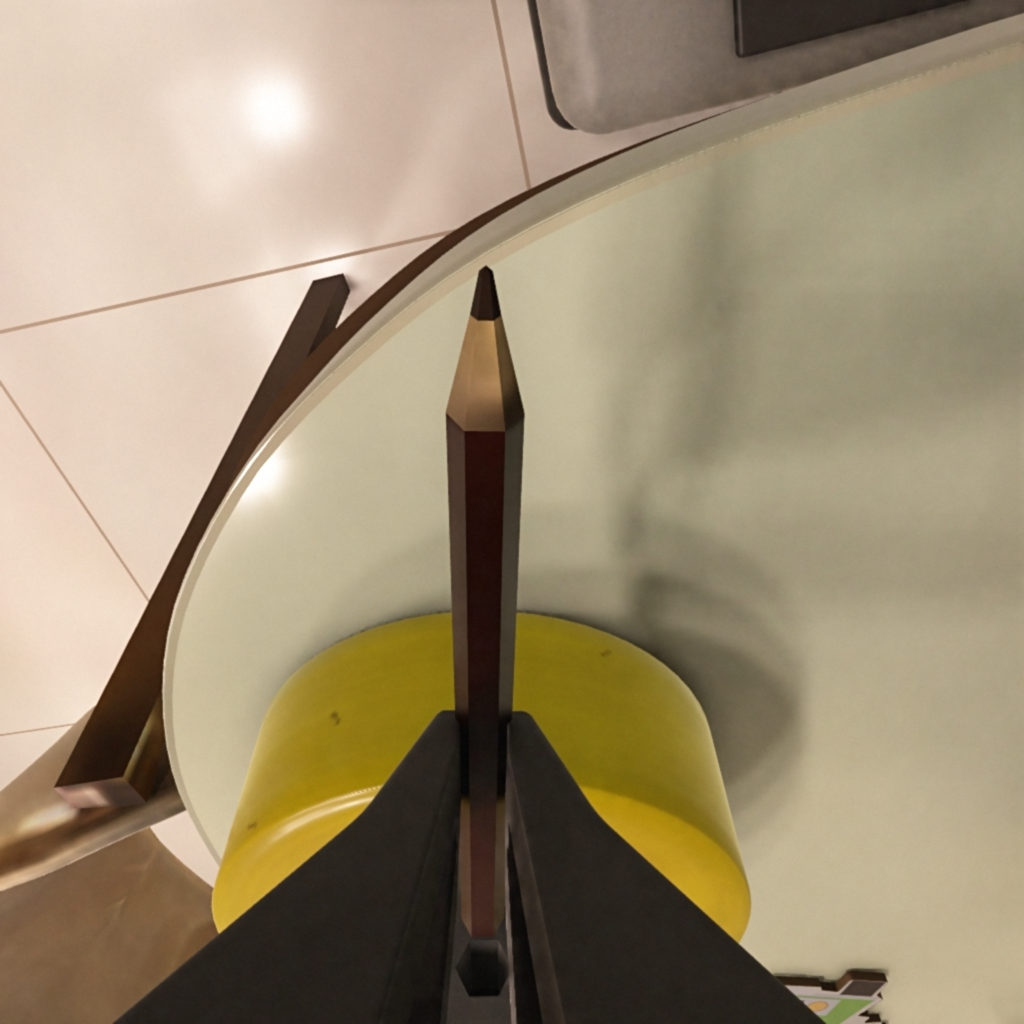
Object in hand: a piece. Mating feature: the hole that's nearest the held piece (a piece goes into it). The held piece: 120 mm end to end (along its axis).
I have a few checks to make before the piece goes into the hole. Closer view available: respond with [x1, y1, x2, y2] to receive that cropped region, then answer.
[320, 774, 570, 1024]
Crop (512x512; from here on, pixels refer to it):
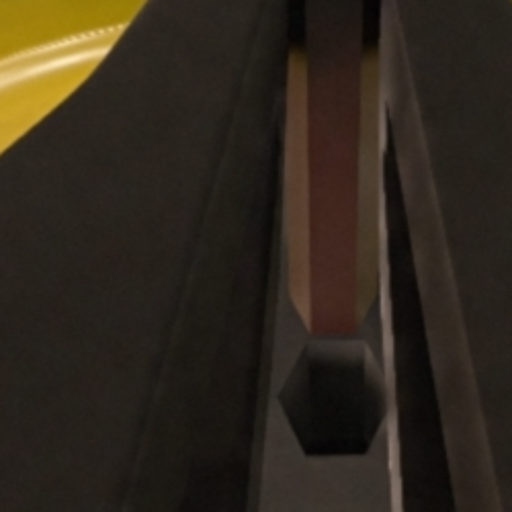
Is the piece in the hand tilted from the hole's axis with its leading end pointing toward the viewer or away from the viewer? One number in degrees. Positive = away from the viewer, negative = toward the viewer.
1
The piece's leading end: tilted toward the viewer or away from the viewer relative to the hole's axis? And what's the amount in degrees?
1° away
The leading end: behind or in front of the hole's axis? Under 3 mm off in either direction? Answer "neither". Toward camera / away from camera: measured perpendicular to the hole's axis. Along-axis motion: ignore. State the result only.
In front
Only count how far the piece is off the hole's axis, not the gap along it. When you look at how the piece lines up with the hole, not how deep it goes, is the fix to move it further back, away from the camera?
Yes
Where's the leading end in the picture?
(333, 295)
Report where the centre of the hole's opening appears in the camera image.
(335, 396)
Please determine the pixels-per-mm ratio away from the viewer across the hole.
10.5
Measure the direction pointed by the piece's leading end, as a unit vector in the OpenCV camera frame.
[-0.03, 0.78, 0.62]
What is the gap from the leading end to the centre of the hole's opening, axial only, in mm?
32
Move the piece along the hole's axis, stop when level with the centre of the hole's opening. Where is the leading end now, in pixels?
(336, 449)
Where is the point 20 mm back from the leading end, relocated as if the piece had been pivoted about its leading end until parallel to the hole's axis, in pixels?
(330, 175)
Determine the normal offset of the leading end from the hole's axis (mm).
5
